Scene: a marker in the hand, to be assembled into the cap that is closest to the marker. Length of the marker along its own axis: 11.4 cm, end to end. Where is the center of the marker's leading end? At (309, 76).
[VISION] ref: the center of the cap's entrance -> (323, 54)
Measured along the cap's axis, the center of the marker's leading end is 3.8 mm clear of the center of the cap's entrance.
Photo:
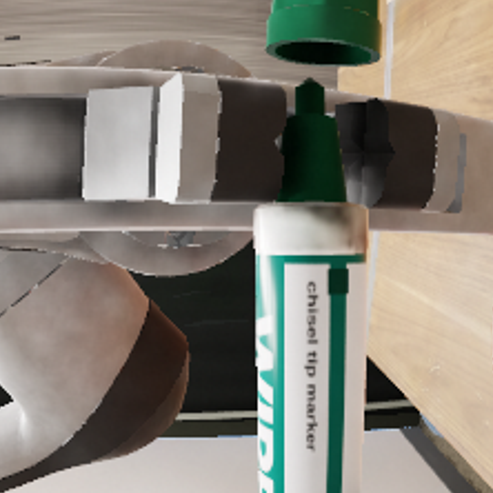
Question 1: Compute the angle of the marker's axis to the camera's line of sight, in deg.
72
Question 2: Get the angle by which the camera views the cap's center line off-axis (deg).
76
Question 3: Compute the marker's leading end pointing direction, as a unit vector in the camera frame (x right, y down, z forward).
[-0.01, -1.00, -0.09]
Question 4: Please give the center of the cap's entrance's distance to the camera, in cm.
8.2 cm
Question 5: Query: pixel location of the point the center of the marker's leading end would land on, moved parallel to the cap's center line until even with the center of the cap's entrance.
(310, 53)
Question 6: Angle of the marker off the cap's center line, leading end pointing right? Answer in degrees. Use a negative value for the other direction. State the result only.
-4
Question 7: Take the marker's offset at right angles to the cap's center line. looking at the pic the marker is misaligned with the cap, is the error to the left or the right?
to the left
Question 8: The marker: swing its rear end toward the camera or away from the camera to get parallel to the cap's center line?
away
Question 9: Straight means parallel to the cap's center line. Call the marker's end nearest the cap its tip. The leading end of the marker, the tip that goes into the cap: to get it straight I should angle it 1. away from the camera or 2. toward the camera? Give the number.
2
